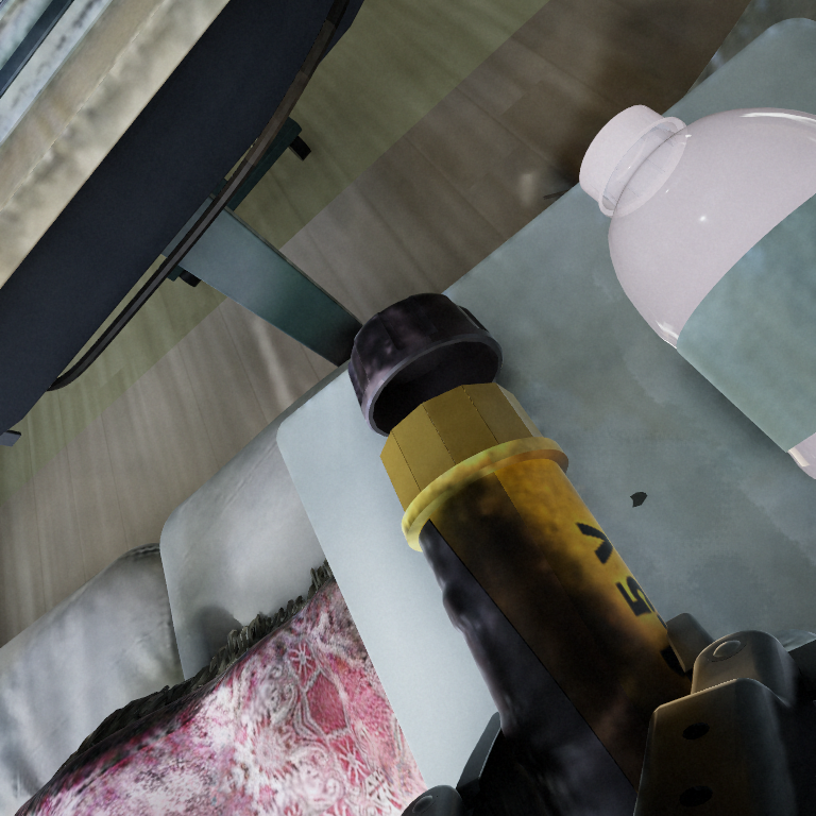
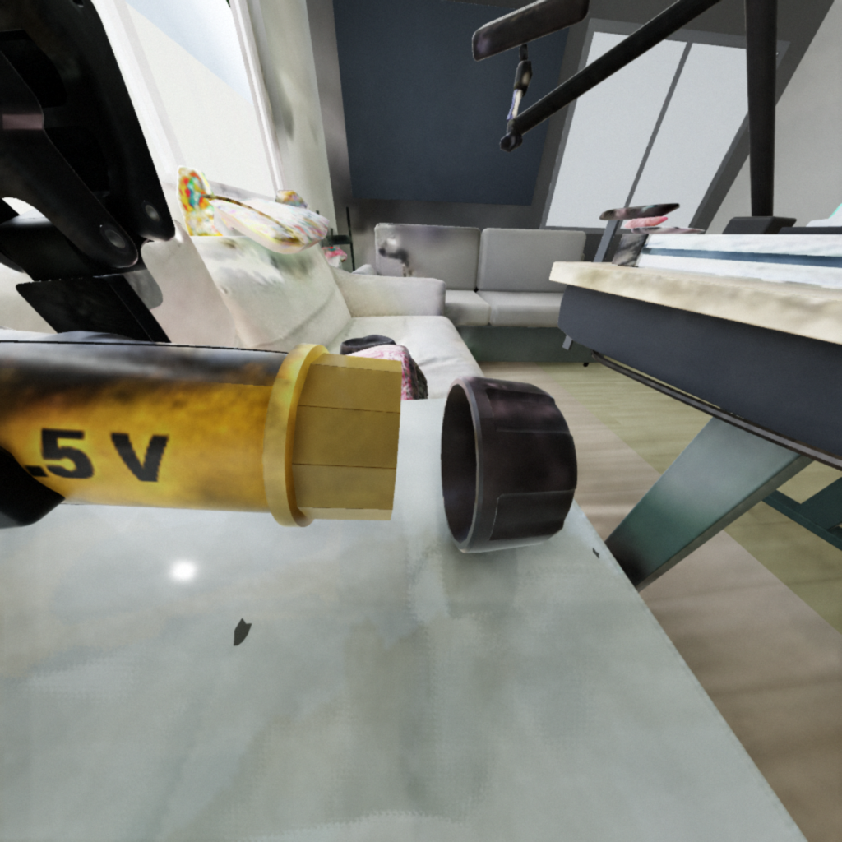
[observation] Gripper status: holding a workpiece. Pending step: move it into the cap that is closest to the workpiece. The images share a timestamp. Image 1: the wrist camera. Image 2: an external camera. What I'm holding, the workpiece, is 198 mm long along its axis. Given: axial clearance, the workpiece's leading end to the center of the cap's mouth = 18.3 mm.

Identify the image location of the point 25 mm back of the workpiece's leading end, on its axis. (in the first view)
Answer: (488, 502)

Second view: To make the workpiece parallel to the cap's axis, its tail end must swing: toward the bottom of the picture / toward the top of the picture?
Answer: Down

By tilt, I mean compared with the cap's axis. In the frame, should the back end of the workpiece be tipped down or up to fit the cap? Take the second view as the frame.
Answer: down

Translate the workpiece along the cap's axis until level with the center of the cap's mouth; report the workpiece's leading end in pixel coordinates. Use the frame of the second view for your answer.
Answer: (455, 439)

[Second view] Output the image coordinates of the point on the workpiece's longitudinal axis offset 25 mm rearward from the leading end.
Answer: (308, 433)

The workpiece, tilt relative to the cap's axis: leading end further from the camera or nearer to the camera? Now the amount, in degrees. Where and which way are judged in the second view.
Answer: Further, 3°

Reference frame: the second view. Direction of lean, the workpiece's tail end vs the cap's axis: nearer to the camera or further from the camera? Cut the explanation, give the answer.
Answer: Nearer

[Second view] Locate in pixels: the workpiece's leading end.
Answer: (395, 438)

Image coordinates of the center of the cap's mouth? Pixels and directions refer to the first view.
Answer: (437, 392)

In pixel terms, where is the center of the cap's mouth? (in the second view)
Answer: (453, 459)

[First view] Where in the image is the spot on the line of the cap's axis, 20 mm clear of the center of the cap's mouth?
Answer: (465, 439)

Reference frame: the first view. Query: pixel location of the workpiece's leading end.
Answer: (449, 434)

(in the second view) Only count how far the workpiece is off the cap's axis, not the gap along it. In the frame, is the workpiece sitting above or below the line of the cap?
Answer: Above

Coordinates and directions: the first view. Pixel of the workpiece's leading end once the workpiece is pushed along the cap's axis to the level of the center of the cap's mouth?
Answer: (423, 391)

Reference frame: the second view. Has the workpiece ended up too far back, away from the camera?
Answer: No

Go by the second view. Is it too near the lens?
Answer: Yes
